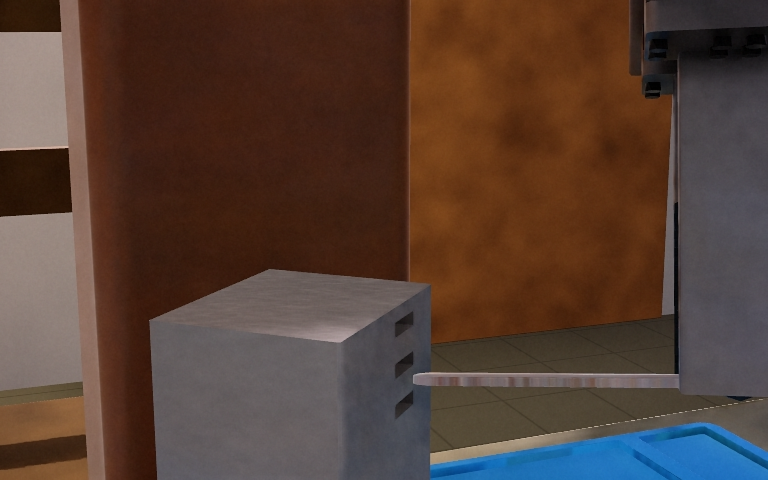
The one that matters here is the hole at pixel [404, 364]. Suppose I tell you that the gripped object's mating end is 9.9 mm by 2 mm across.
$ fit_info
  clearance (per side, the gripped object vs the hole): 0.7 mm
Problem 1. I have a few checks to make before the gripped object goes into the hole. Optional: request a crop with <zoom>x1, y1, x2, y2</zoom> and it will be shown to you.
<zoom>380, 280, 570, 470</zoom>
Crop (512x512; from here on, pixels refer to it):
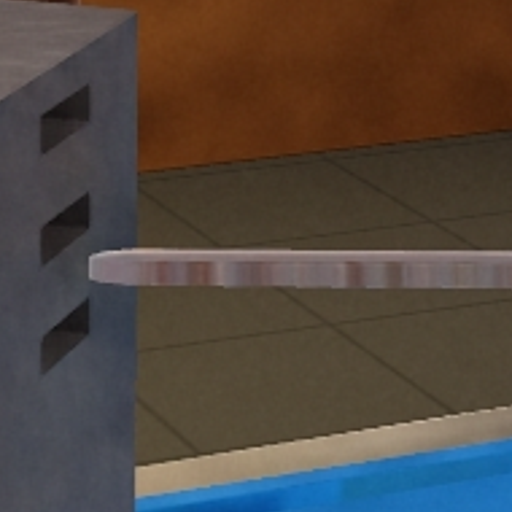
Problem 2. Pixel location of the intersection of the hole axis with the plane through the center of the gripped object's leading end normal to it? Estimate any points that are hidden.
(85, 230)
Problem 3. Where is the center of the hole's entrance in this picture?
(66, 228)
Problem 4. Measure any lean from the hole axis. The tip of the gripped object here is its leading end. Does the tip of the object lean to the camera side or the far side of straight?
It leans to the camera side, by 8°.
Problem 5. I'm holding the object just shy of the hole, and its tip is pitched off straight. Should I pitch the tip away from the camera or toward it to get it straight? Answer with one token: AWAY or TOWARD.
AWAY
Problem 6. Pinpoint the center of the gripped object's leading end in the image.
(90, 266)
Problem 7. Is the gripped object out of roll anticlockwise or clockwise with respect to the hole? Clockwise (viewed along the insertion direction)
Clockwise
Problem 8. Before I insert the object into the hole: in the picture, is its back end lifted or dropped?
Lifted
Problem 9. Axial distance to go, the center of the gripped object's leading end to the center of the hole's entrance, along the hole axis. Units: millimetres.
1.7 mm
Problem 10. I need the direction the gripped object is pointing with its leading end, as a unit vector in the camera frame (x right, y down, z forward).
[-0.97, 0.02, 0.23]
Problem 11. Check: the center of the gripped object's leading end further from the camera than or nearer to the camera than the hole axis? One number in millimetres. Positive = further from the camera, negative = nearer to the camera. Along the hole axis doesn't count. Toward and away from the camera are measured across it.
2.3
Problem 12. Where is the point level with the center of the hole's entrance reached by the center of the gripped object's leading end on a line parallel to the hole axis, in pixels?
(71, 263)
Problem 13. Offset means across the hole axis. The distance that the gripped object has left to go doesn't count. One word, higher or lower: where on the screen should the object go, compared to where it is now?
higher
